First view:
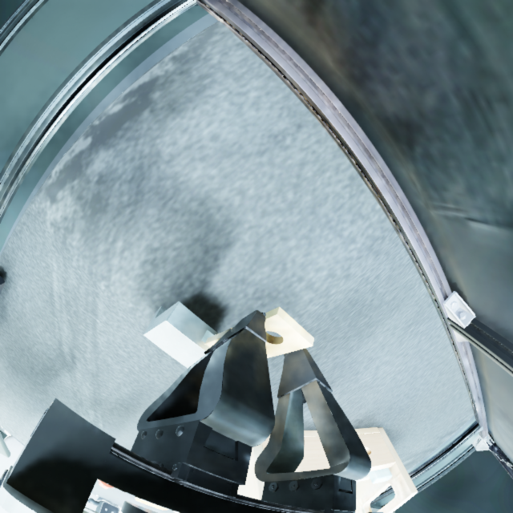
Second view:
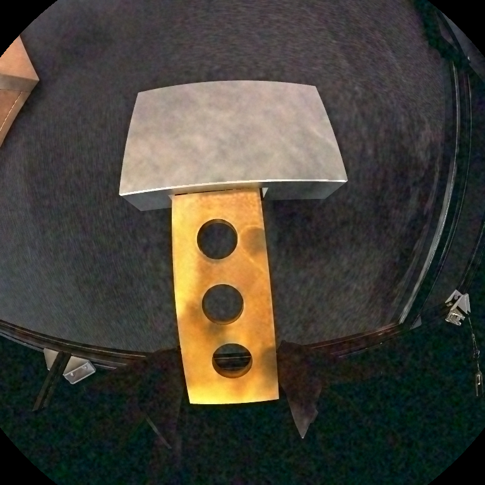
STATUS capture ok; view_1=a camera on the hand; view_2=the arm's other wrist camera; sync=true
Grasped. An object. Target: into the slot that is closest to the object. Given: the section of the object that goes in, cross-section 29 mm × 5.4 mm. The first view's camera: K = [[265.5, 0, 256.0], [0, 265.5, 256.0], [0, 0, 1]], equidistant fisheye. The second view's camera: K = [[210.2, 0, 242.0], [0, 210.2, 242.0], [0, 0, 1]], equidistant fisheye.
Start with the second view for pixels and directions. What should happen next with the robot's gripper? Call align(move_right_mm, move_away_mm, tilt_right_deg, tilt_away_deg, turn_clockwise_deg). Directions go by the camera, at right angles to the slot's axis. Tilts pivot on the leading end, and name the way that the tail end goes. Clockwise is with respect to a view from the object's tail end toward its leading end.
align(0.8, 2.9, 0, 0, 1)
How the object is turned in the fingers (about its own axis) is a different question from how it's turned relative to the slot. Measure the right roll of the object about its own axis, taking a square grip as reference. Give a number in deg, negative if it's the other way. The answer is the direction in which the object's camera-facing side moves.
-1
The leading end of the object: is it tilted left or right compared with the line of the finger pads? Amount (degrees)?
0°
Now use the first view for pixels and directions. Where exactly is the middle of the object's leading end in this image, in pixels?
(221, 352)
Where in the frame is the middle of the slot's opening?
(222, 348)
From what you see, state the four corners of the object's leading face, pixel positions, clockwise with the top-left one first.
(207, 337), (237, 359), (234, 365), (204, 344)
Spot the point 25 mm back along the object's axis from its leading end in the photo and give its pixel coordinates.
(243, 345)
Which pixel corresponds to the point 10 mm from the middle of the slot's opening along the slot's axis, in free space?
(230, 345)
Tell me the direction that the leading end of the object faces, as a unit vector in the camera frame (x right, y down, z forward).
[-0.65, 0.43, 0.63]
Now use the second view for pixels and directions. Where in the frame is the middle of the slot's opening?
(218, 195)
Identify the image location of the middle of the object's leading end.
(215, 193)
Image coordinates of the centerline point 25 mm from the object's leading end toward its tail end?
(220, 270)
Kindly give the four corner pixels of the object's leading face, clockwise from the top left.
(172, 194), (259, 187), (257, 193), (176, 200)
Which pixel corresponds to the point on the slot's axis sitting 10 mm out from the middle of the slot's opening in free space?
(220, 223)
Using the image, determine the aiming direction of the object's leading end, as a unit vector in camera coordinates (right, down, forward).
[-0.08, -0.99, 0.14]
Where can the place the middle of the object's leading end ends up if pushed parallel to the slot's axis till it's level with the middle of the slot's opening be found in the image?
(215, 192)
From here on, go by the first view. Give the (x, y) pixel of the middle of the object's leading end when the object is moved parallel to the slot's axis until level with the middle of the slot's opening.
(221, 352)
